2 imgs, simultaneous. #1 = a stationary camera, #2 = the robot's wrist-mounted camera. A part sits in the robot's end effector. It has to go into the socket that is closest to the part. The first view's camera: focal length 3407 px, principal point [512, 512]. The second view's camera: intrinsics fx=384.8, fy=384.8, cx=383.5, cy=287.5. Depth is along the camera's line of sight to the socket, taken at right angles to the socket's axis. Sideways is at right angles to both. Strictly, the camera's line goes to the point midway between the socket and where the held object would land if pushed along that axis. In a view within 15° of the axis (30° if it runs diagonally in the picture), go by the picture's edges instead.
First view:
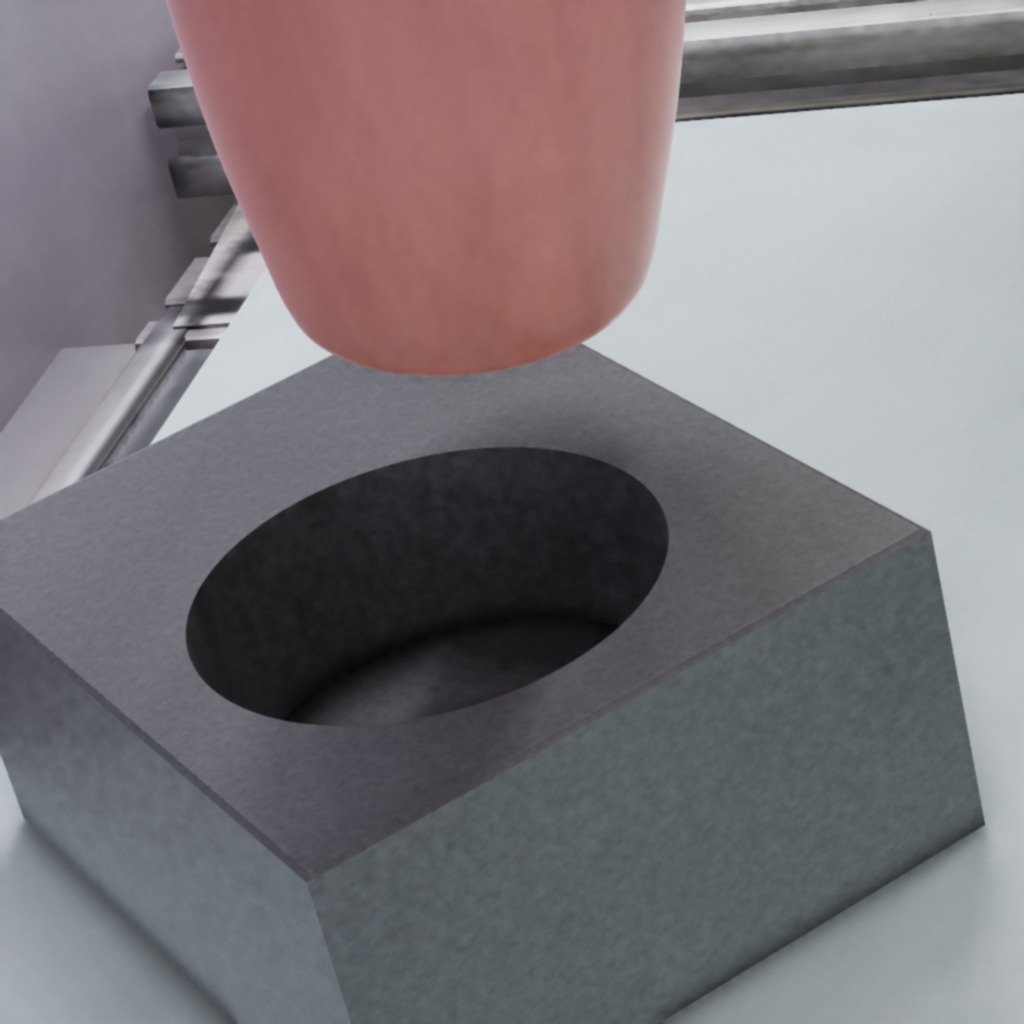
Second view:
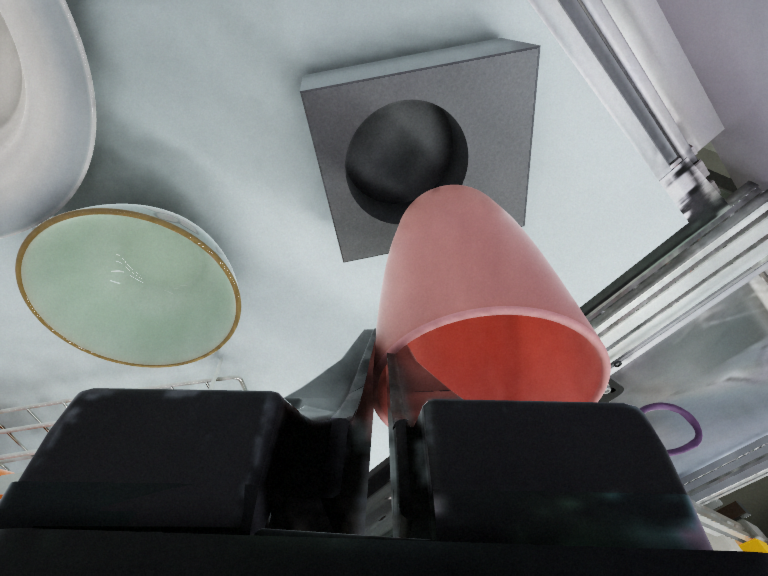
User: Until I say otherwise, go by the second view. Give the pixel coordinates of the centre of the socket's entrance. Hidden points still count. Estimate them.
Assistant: [407, 168]

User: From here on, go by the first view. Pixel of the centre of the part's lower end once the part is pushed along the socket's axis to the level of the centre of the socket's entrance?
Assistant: [518, 473]

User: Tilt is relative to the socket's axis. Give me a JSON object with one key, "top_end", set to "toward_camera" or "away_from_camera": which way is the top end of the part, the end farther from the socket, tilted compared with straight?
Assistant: {"top_end": "toward_camera"}

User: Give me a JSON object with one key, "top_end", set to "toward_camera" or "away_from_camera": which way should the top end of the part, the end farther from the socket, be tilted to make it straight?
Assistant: {"top_end": "away_from_camera"}

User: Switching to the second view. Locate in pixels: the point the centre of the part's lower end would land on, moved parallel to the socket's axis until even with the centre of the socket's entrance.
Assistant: [433, 203]

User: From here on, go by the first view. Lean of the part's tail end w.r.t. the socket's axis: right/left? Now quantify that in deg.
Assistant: 5 degrees right

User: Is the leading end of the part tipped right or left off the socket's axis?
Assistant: Left

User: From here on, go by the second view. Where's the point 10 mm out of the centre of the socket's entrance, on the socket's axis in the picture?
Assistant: [410, 174]

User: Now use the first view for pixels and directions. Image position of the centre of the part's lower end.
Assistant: [468, 276]

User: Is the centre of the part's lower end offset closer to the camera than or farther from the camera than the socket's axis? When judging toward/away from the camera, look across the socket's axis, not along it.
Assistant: Farther

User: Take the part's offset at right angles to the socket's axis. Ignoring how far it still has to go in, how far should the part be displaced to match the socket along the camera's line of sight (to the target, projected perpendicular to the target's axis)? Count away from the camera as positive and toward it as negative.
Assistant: -23 mm

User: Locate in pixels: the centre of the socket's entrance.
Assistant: [425, 578]

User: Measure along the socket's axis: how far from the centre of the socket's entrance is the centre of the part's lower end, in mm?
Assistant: 34 mm

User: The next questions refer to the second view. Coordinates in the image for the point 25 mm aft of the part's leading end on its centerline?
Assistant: [454, 256]

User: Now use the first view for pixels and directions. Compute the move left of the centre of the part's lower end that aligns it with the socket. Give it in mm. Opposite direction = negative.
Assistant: 17

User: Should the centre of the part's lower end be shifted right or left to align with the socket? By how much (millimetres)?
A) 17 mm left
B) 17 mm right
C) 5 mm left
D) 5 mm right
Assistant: A

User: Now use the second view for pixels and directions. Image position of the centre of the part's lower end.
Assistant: [448, 229]

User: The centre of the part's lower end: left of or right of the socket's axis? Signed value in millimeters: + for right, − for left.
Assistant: 3

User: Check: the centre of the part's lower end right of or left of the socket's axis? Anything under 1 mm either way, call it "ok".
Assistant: Right
